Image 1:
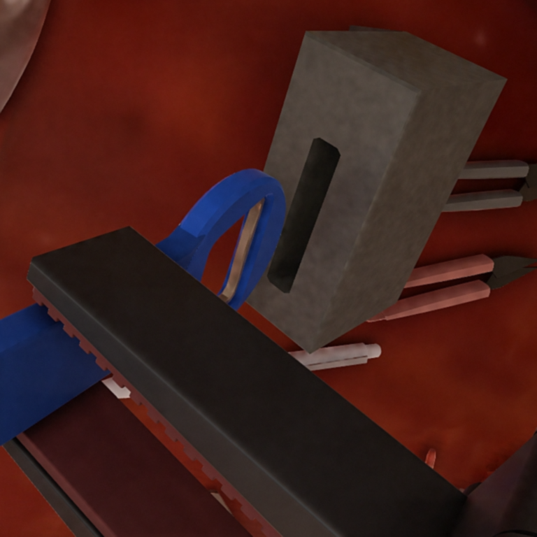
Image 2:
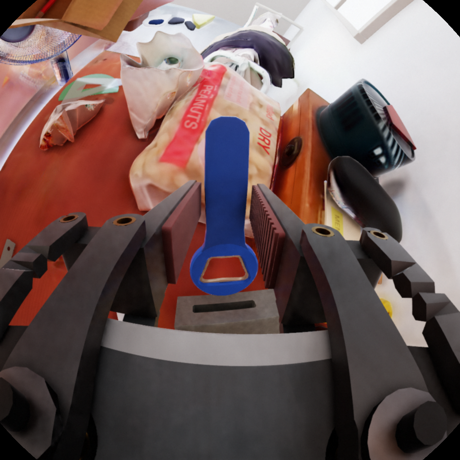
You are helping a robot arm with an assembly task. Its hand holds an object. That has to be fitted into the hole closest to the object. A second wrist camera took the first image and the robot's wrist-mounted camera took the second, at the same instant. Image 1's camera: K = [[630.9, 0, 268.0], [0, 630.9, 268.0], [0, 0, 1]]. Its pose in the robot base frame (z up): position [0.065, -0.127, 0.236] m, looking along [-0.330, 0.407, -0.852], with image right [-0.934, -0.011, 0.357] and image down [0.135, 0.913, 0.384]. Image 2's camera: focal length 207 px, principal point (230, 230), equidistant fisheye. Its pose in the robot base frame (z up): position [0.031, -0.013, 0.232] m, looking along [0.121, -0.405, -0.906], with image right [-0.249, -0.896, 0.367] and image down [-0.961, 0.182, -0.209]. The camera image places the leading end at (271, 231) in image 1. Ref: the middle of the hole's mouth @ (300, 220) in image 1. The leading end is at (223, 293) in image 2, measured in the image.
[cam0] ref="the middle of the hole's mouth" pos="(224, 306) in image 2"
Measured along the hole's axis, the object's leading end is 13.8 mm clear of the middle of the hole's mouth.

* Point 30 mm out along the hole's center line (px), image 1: (232, 243)
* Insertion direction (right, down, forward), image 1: [0.65, -0.26, 0.71]
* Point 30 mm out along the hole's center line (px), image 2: (223, 275)
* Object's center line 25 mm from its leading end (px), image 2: (224, 268)
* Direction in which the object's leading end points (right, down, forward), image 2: [-0.03, 0.89, 0.46]
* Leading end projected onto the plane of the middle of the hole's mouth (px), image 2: (224, 306)
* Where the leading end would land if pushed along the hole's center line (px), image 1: (301, 221)

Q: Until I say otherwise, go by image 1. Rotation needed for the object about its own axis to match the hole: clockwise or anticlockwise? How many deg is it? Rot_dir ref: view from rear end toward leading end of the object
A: 0°

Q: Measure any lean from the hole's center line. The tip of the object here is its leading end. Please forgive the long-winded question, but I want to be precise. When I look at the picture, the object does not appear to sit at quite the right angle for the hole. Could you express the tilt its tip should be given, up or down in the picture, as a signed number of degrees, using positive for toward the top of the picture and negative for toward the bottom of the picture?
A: -6°

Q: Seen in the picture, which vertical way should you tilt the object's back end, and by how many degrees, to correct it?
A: Up, 6°

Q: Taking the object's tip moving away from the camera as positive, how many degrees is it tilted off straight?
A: 7°

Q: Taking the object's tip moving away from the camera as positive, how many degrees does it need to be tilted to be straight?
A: -7°

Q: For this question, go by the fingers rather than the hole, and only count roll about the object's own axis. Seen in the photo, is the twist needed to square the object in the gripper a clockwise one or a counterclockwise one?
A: It's a clockwise twist.
